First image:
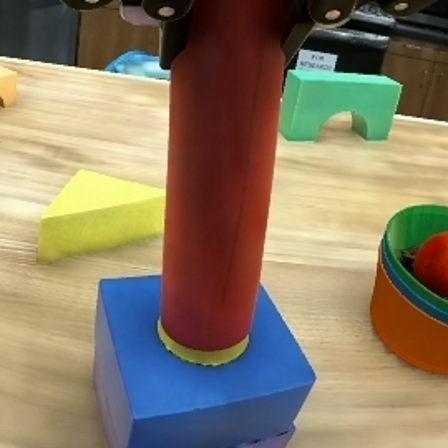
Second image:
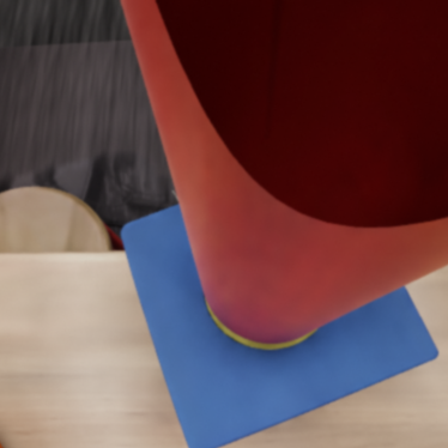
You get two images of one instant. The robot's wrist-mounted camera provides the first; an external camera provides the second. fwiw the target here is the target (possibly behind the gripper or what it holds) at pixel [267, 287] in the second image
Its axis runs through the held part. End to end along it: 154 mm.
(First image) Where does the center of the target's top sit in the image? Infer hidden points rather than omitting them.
(203, 329)
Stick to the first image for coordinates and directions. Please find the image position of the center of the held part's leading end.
(205, 320)
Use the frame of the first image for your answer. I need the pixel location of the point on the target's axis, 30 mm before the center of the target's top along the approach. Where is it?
(218, 276)
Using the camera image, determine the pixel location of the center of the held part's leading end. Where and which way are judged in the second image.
(269, 278)
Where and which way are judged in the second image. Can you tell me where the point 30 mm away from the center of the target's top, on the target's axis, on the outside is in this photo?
(273, 223)
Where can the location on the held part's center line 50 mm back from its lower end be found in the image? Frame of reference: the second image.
(344, 85)
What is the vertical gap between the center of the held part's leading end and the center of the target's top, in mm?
5.5 mm
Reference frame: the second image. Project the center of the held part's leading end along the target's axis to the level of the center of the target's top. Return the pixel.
(268, 286)
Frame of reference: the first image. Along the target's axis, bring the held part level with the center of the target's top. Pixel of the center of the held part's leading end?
(203, 329)
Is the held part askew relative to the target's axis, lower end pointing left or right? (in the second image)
left
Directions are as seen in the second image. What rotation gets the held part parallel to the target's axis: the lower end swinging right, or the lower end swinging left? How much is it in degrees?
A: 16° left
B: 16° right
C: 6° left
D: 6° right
D
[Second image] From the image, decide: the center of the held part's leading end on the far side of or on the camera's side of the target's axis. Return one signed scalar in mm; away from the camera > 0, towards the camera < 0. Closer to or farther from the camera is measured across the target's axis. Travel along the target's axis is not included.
0.2
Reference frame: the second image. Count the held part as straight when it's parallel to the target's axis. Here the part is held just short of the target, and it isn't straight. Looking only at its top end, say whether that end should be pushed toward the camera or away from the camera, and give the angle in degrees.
Away from the camera, 3°
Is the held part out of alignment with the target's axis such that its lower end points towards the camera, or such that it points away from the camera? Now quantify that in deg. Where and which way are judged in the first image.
towards, 2°
